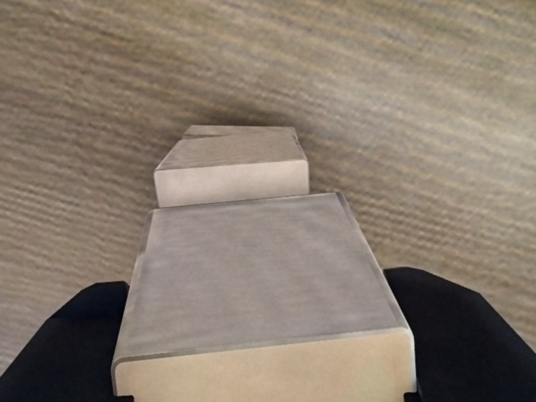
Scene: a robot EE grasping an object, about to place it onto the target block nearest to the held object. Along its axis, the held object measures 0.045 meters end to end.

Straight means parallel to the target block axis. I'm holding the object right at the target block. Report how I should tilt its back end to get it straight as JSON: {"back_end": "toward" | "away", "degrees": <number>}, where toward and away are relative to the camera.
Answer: {"back_end": "toward", "degrees": 7.9}

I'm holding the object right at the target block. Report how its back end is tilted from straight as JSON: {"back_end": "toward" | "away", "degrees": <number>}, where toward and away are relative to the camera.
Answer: {"back_end": "away", "degrees": 7.9}

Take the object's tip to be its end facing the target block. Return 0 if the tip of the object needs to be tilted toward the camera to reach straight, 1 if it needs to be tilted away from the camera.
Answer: 1

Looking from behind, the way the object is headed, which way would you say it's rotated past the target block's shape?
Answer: Counterclockwise.

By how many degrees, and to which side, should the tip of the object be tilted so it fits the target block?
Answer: 2.9° to the right

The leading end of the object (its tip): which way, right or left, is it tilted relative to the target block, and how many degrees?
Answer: Left, 2.9°

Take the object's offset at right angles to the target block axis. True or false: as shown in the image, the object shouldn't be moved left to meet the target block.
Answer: False

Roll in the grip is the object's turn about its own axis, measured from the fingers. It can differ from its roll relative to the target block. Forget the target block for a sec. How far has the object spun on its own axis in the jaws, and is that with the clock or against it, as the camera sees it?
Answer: 2.5 degrees against the clock

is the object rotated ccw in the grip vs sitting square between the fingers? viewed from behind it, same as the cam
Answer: yes

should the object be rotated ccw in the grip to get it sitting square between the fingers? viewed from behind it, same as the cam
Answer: no
